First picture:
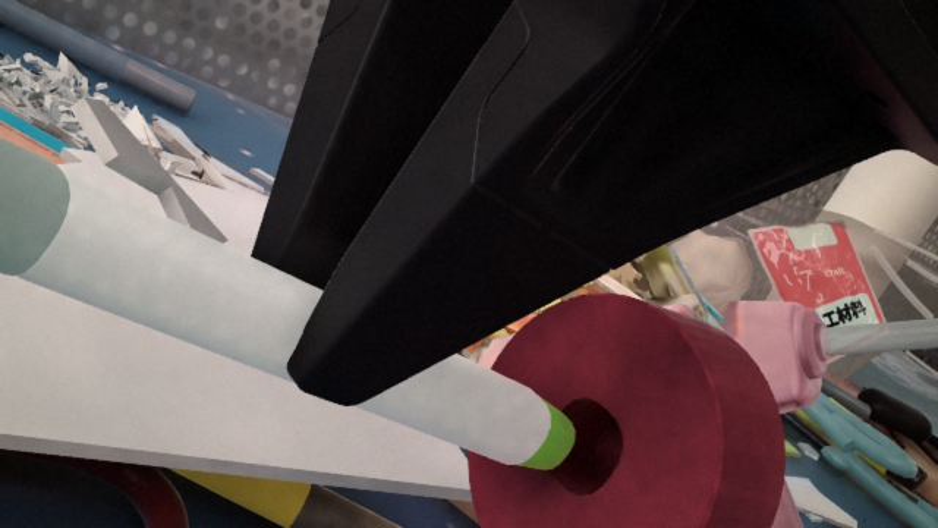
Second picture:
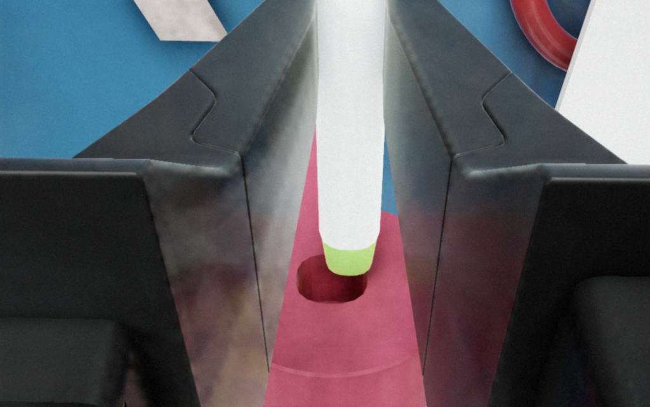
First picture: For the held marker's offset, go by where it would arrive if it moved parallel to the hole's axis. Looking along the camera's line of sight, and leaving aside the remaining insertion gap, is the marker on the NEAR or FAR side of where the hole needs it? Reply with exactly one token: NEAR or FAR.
FAR

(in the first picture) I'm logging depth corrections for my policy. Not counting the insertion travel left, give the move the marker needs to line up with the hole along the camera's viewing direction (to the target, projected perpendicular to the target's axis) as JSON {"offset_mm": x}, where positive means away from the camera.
{"offset_mm": -4}

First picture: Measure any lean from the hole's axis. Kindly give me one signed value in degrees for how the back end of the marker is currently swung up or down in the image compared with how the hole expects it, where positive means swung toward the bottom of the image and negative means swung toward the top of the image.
-8°

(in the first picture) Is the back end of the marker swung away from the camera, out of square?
No

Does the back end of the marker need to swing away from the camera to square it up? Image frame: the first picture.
Yes

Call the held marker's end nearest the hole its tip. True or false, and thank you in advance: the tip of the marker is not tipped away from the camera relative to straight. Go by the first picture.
False
